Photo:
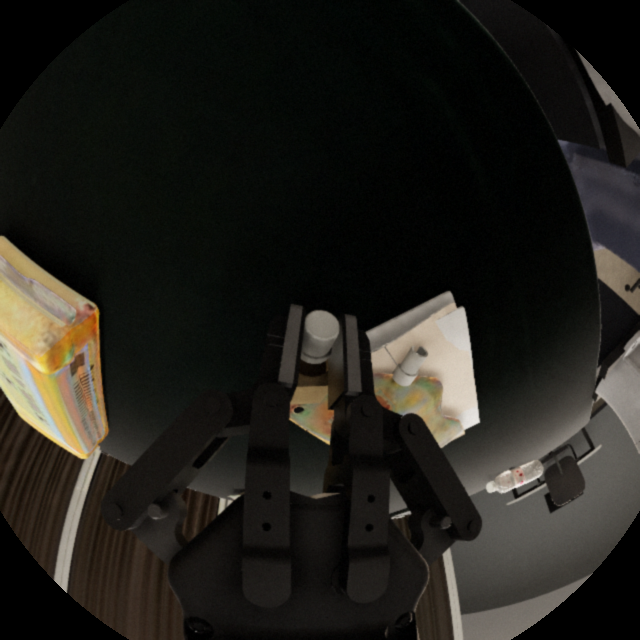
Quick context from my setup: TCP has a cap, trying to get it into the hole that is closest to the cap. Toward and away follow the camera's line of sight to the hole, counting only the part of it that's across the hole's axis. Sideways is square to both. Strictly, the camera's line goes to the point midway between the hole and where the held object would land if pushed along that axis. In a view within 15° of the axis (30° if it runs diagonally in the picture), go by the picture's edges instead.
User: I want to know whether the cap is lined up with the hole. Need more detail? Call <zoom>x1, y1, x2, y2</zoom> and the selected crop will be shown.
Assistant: <zoom>260, 300, 360, 400</zoom>
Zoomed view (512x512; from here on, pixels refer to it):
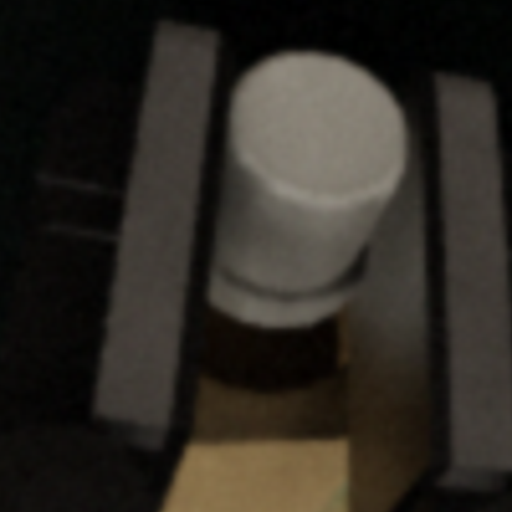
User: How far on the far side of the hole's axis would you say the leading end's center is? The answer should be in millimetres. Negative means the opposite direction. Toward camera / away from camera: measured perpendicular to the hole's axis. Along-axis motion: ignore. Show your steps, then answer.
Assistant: Leading end at (270, 238), hole at (257, 284)
Gap along the axis ≈ 3.6 mm
Pushed straight in, it lands at (261, 257)
Its miss has a component of 26.0 px away from the camera
Scale that way ≈ 9.1 px/mm
Offset = 26.0 / 9.1 = 2.9 mm
Answer: 2.9
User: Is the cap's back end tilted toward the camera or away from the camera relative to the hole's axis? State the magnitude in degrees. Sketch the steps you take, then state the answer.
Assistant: If it were straight, the cap would be seen about 33° from end-on
It's seen about 32° from end-on
Its back end leans 33 - 32 = 1° toward the camera, so its leading end points away from the camera
Answer: toward, 1 deg
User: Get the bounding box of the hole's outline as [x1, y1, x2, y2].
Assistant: [139, 184, 370, 393]
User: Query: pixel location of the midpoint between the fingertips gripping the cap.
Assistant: (295, 177)
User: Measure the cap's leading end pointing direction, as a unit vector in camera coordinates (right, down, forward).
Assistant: [-0.23, 0.57, 0.79]
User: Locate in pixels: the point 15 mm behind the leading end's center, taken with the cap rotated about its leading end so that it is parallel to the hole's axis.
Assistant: (313, 147)
